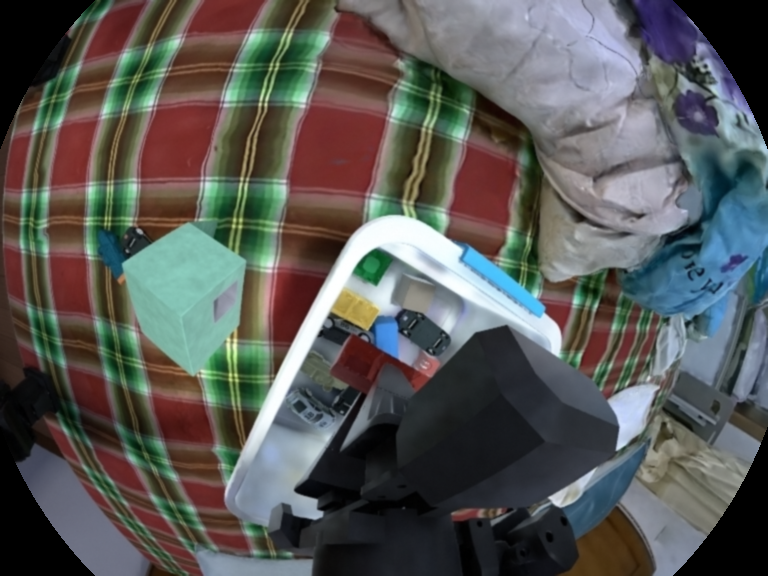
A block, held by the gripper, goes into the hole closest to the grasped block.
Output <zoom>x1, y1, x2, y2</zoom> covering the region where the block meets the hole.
<zoom>130, 180, 410, 460</zoom>
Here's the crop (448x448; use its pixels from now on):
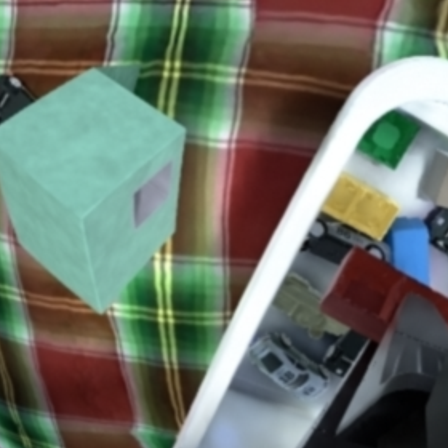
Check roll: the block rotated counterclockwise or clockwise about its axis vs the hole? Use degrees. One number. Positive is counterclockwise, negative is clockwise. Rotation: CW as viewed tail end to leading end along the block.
10
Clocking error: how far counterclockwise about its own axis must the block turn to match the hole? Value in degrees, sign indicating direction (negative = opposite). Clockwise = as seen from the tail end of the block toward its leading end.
-10
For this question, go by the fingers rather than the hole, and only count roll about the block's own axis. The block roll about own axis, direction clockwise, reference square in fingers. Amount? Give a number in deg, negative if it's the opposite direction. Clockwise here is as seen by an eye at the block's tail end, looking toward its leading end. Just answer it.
-23
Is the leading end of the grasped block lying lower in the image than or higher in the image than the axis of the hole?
Higher
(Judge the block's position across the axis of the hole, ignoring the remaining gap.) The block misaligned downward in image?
No
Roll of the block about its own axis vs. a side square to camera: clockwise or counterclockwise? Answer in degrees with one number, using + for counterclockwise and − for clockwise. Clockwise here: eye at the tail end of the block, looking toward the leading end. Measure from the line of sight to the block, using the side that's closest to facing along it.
-27
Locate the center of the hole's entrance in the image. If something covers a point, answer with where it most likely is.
(152, 195)
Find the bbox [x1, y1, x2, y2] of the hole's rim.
[133, 159, 172, 230]
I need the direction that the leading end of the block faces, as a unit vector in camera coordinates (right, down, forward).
[-0.84, -0.53, -0.10]
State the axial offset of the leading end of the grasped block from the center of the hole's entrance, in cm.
7.70 cm
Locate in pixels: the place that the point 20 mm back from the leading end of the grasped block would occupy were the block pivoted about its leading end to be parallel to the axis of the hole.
(381, 303)
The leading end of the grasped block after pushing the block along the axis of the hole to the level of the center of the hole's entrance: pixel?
(166, 173)
